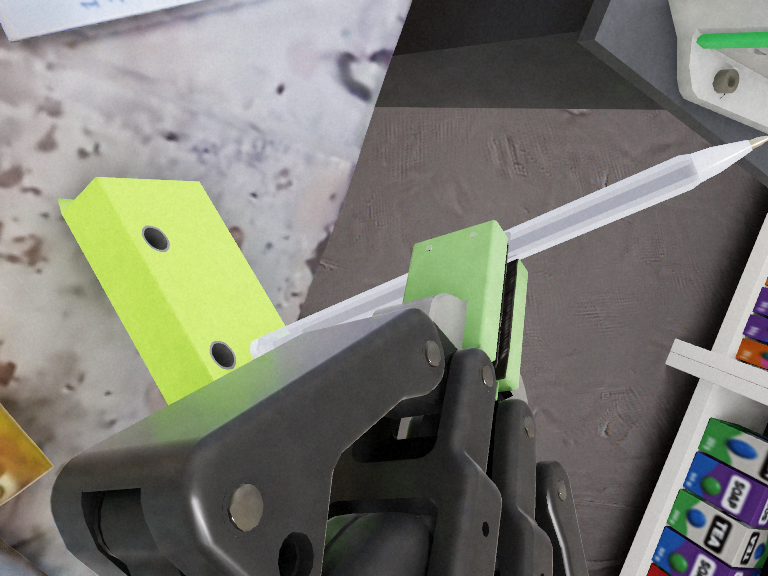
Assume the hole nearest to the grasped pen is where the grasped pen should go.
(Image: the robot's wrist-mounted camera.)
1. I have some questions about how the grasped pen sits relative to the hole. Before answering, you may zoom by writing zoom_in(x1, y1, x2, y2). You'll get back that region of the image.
zoom_in(200, 270, 350, 420)
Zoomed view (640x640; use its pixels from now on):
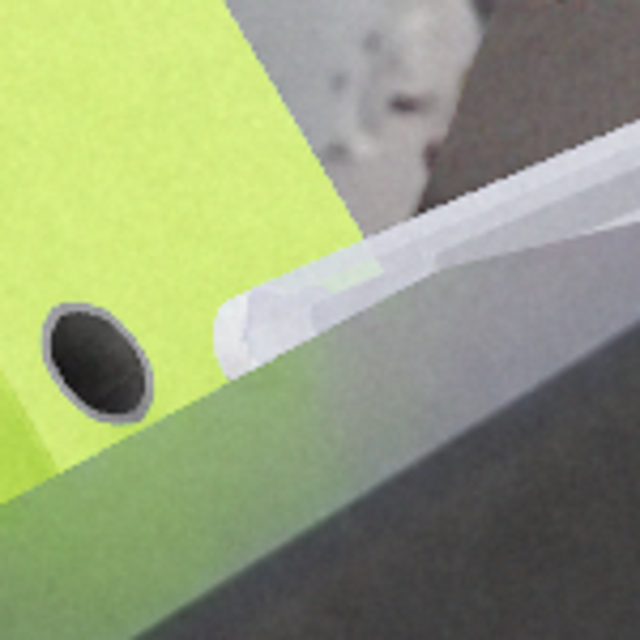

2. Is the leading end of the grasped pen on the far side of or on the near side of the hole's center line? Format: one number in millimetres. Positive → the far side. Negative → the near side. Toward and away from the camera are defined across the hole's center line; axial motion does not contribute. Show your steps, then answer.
Leading end at (245, 353), hole at (98, 363)
Gap along the axis ≈ 13.6 mm
Pushed straight in, it lands at (119, 445)
Its miss has a component of 33.7 px to the near side
Scale that way ≈ 9.12 px/mm
Offset = 33.7 / 9.12 = 3.7 mm
So: -3.7

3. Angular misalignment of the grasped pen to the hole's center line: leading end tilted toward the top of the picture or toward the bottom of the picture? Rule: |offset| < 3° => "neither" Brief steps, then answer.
Leading end at (245, 353)
20 mm back along its center line: (472, 257)
If it were straight, that would be at (445, 206)
The difference has a component of 57.0 px toward the bottom of the picture
At about 15.06 px/mm, that's 57.0 / 15.06 = 3.8 mm
Its back end leans asin(3.8 / 20) = 11° that way, so its leading end points toward the top of the picture
So: Up

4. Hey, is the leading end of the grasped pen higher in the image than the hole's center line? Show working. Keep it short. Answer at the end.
Leading end at (245, 353), hole at (98, 363)
Gap along the axis ≈ 13.6 mm
Pushed straight in, it lands at (119, 445)
Its miss has a component of 79.0 px toward the bottom of the picture
Scale that way ≈ 13.91 px/mm
Offset = 79.0 / 13.91 = 5.7 mm
So: No
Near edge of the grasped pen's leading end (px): (217, 375)
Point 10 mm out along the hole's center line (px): (188, 294)
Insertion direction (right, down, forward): [-0.74, 0.53, 0.41]
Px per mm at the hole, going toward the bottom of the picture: 13.8
